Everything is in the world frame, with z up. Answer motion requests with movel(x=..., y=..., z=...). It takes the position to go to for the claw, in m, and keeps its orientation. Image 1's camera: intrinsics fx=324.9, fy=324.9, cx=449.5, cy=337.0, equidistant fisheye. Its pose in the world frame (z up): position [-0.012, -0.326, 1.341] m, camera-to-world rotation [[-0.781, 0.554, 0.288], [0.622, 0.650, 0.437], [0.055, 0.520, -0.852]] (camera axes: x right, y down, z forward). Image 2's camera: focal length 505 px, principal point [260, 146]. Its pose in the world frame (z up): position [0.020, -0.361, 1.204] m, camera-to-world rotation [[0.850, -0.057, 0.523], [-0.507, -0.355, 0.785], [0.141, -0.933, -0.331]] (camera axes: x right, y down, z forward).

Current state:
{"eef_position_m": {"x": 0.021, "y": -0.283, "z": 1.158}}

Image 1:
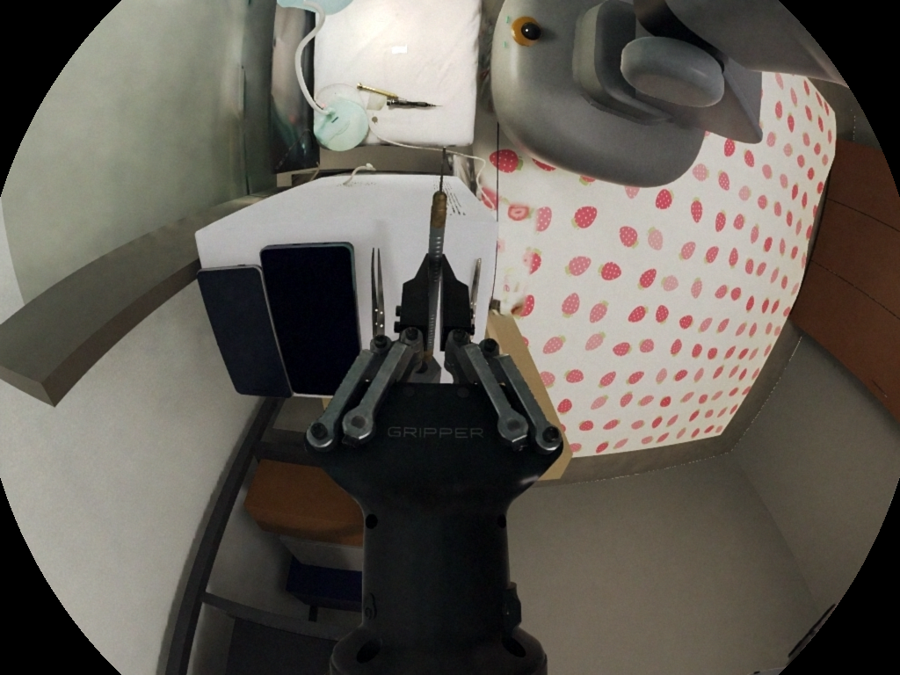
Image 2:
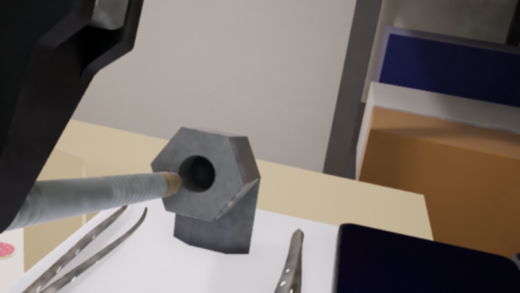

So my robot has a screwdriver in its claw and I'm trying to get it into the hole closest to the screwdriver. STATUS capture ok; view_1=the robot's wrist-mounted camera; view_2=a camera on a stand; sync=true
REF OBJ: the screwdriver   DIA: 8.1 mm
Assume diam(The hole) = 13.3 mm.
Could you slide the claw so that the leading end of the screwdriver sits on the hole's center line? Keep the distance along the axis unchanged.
movel(x=0.026, y=-0.286, z=1.162)
